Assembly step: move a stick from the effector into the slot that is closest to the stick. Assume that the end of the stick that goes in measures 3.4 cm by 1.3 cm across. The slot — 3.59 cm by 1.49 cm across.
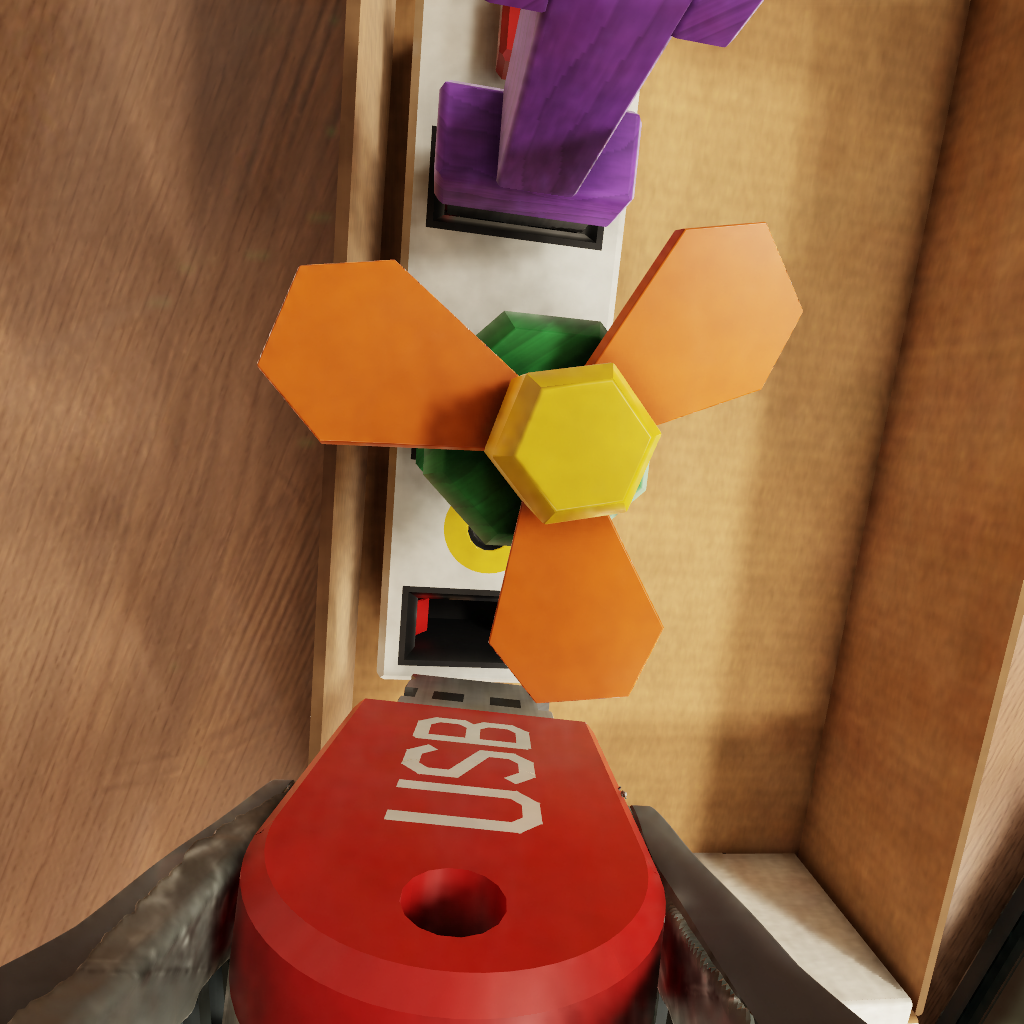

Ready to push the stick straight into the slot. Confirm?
Not yet. Swing the stick's back end 4° right and 12° to the far side, pivoting on its leading end. Twist it 2° counterclockwise, as seen from its back end. Move the stick 4.6 mm right and 15.9 mm to the near side. Then push it straight in.
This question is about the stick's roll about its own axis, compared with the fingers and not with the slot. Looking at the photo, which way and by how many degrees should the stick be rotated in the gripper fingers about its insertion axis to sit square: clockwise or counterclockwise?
counterclockwise, 2°
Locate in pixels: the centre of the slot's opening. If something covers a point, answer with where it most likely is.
[481, 629]
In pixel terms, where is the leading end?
[476, 704]
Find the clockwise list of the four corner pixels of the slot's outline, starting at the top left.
[409, 593], [556, 600], [549, 663], [405, 658]
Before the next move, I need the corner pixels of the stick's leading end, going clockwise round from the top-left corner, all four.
[414, 672], [543, 686], [538, 735], [408, 721]
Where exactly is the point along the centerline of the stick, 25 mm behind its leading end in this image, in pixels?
[472, 739]
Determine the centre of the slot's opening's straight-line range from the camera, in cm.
16.3 cm
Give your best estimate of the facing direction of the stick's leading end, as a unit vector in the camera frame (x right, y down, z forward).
[-0.03, 0.02, 1.00]
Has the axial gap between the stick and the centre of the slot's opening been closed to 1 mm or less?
no
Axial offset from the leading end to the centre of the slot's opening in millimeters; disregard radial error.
9.6 mm
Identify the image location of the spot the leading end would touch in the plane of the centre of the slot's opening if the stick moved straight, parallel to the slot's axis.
[473, 686]
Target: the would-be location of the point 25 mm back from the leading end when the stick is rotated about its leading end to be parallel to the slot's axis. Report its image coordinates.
[484, 760]
